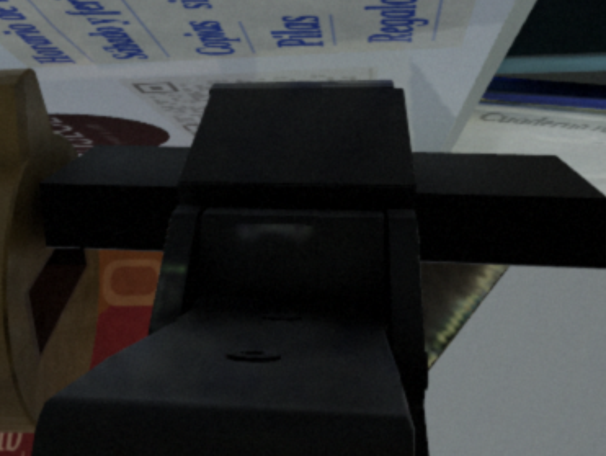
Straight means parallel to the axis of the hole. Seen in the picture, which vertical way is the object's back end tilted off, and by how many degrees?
Down, 3°

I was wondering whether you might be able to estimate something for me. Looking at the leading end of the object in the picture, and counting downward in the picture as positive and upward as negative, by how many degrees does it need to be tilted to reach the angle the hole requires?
+3°

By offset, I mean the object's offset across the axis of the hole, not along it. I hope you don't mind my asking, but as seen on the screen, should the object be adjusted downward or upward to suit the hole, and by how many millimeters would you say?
Downward, 17 mm

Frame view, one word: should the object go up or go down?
down

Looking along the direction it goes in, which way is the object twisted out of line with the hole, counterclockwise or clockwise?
It's twisted 9° clockwise out of line.

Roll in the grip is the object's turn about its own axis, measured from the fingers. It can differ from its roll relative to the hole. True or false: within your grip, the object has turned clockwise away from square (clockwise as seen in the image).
True
